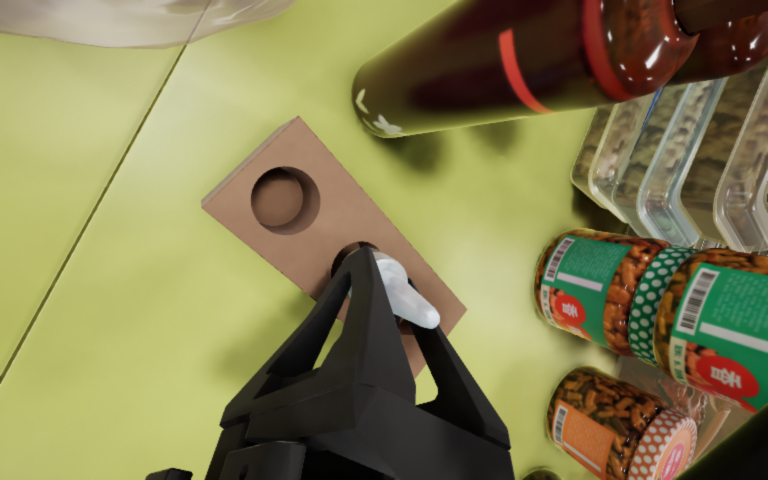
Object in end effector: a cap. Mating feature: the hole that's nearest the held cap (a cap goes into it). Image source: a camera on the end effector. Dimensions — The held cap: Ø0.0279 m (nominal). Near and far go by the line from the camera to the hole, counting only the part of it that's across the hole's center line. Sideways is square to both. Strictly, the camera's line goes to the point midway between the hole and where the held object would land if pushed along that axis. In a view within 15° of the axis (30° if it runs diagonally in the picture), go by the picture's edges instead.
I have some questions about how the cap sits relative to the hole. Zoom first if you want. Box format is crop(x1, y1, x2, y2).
crop(290, 210, 470, 390)
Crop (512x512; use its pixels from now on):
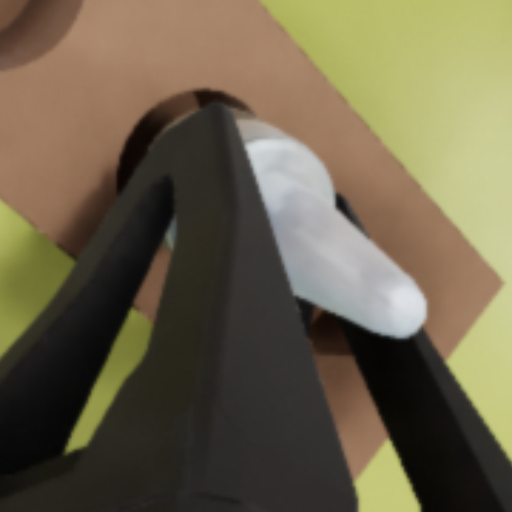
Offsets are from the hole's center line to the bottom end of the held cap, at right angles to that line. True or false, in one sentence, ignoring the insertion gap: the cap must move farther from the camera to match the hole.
True, it must move farther from the camera.
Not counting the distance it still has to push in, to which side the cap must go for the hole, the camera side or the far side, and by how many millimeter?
To the far side, 3.2 mm.
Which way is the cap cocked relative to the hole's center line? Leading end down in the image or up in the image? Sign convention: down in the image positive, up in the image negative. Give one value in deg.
-1
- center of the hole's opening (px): [196, 171]
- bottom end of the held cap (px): [209, 181]
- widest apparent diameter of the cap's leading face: 159 px
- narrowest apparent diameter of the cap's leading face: 135 px
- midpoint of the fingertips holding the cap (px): [255, 165]
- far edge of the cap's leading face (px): [265, 215]
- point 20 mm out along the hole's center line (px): [245, 201]
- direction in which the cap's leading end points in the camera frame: [-0.47, -0.20, 0.86]
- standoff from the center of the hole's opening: 11.7 mm
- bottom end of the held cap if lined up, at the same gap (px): [223, 188]
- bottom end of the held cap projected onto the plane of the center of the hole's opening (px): [183, 165]
